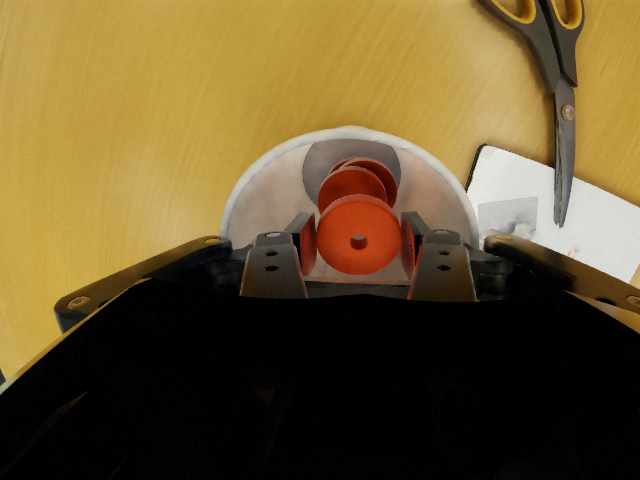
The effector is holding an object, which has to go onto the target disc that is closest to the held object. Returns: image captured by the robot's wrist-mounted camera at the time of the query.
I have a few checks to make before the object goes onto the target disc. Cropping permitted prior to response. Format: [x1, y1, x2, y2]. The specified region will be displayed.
[310, 120, 470, 280]
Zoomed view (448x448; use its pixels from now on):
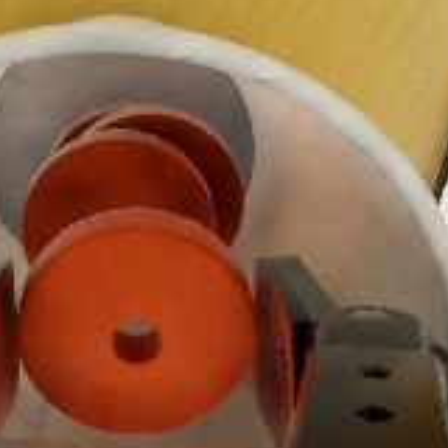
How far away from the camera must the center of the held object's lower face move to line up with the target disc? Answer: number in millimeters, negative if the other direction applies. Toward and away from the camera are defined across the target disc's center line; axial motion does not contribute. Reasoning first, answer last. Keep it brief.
Leading end at (136, 311), target disc at (119, 237)
Gap along the axis ≈ 27.7 mm
Pushed straight on, it lands at (135, 246)
Its miss has a component of 9.0 px farther from the camera
Scale that way ≈ 4.9 px/mm
Offset = 9.0 / 4.9 = 1.8 mm
Answer: -1.8
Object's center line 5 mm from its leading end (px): (136, 326)
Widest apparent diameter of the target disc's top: 194 px
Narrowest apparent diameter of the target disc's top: 179 px
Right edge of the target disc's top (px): (216, 238)
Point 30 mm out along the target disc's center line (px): (116, 306)
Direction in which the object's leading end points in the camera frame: [0.09, -0.52, 0.85]
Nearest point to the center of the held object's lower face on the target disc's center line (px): (117, 300)
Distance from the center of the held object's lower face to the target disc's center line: 3.6 mm
